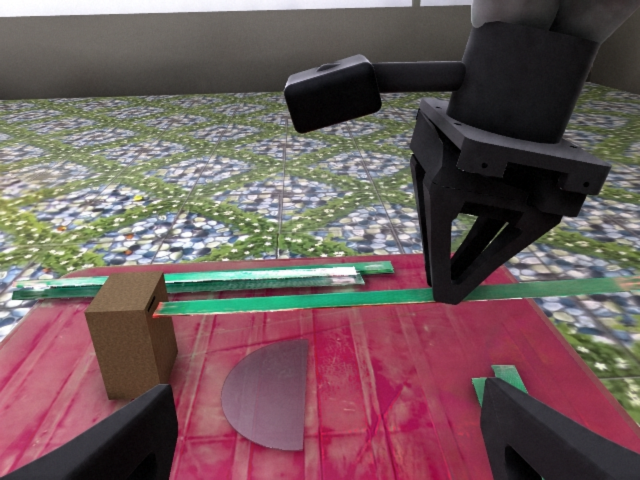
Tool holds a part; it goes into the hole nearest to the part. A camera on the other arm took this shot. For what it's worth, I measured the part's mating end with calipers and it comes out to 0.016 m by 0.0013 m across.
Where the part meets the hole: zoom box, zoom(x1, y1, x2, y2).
zoom(130, 250, 260, 380)
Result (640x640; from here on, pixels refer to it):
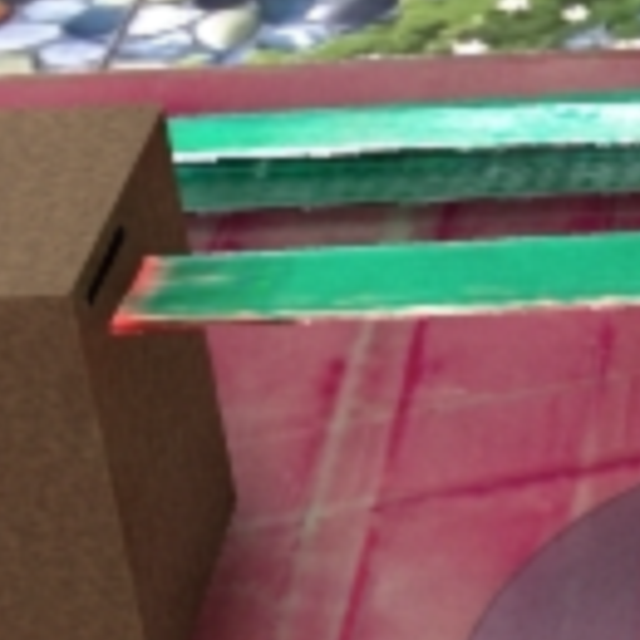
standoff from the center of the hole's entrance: 2.5 mm
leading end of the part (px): (128,294)
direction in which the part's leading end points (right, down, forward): [-1.00, 0.06, 0.03]
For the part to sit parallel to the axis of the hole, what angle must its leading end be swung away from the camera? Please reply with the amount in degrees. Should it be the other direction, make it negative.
-4.0
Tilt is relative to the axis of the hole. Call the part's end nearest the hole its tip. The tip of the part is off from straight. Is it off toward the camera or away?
away
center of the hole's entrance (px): (106,263)
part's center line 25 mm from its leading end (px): (327,283)
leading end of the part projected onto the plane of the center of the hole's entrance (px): (107,295)
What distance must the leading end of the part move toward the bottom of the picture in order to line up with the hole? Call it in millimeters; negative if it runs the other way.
-3.9
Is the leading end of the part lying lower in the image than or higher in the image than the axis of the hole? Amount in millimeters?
3.9 mm lower
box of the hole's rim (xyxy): [86, 224, 125, 304]
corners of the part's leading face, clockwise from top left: (145,257), (146,264), (110,332), (108,325)
